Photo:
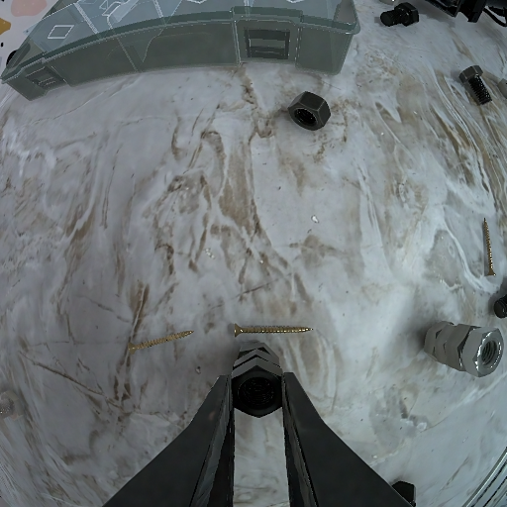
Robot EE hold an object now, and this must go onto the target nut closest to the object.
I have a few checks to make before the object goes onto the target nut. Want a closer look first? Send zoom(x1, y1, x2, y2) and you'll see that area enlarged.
zoom(210, 340, 310, 440)
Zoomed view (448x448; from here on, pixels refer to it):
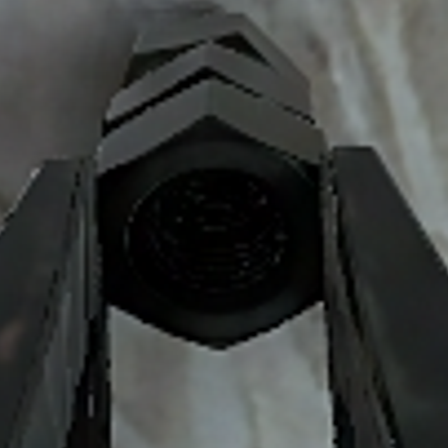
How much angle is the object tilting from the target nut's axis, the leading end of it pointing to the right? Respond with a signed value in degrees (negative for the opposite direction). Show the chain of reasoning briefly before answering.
Leading end at (216, 189)
10 mm back along its center line: (214, 234)
If it were straight, that would be at (212, 229)
The difference has a component of 2.6 px to the right
At about 11.5 px/mm, that's 2.6 / 11.5 = 0.2 mm
Its tail end leans asin(0.2 / 10) = 1° that way, so its leading end points to the left
Answer: -1
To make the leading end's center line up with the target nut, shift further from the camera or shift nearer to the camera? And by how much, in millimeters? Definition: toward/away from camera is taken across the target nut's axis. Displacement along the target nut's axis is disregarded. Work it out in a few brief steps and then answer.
Leading end at (216, 189), target nut at (209, 182)
Gap along the axis ≈ 2.5 mm
Pushed straight on, it lands at (217, 180)
Its miss has a component of 3.0 px nearer to the camera
Scale that way ≈ 9.22 px/mm
Offset = 3.0 / 9.22 = 0.3 mm
Answer: Further, 0.3 mm
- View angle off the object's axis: 24°
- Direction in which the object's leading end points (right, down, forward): [0.03, 0.07, 1.00]
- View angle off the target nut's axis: 22°
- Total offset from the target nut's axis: 0.8 mm
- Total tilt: 3°
